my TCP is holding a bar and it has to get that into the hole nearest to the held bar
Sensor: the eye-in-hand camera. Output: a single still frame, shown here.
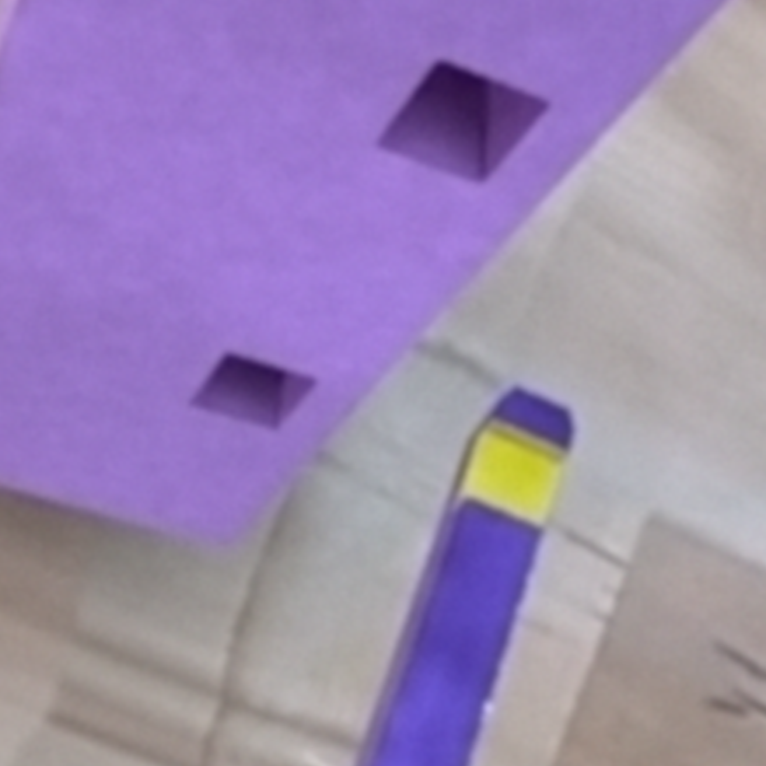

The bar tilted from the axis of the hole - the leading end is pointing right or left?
right

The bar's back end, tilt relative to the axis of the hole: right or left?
left

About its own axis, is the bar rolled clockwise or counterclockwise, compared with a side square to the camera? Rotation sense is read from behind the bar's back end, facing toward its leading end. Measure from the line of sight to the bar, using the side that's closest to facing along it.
clockwise

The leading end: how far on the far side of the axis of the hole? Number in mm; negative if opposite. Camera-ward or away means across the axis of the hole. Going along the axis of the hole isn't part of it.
0.9

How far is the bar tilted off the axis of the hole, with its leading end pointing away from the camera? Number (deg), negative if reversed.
-1

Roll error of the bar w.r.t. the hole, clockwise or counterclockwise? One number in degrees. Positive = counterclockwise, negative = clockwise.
9

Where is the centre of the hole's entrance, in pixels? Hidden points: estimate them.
[461, 124]

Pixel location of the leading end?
[528, 412]

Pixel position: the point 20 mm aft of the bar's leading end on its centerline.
[446, 658]

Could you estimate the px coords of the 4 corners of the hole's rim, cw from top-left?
[437, 56], [554, 102], [482, 186], [372, 146]

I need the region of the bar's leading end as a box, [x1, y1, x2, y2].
[477, 374, 582, 448]

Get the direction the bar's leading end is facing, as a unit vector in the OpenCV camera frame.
[0.31, -0.85, 0.43]

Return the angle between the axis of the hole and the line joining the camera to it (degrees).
48 degrees

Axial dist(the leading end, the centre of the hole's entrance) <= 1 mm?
no

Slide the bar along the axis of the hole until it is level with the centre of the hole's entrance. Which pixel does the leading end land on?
[539, 136]
